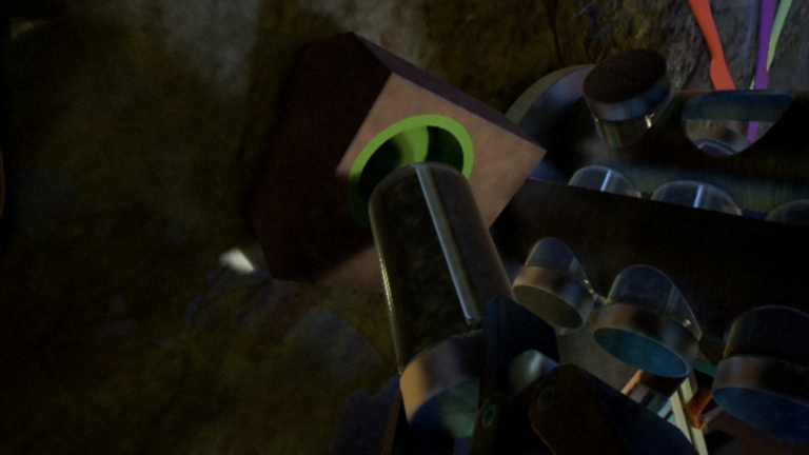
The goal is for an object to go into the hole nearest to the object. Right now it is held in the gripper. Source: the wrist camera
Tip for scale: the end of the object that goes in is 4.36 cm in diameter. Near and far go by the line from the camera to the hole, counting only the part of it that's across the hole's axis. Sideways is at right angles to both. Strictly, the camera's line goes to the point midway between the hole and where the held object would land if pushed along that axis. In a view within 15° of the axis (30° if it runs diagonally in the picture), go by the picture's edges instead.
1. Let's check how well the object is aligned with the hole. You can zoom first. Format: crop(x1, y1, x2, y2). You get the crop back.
crop(290, 55, 690, 455)
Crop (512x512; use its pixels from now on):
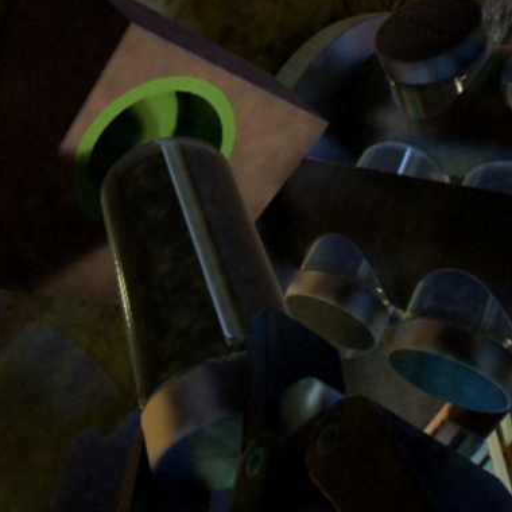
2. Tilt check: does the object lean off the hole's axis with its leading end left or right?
Right
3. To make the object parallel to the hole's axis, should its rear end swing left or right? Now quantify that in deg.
Right, 15 deg
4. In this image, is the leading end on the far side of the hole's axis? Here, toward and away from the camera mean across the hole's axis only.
Yes
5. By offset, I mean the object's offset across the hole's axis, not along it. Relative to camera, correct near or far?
Near
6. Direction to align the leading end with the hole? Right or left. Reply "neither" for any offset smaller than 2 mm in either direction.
Right
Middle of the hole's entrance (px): [157, 158]
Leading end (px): [165, 184]
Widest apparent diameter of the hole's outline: 151 px
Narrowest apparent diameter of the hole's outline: 107 px
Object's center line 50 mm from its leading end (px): [201, 307]
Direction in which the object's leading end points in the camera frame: [-0.18, -0.72, 0.67]
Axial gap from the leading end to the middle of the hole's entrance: 7.0 mm
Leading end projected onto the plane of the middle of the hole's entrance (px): [156, 172]
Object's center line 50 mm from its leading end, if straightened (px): [245, 288]
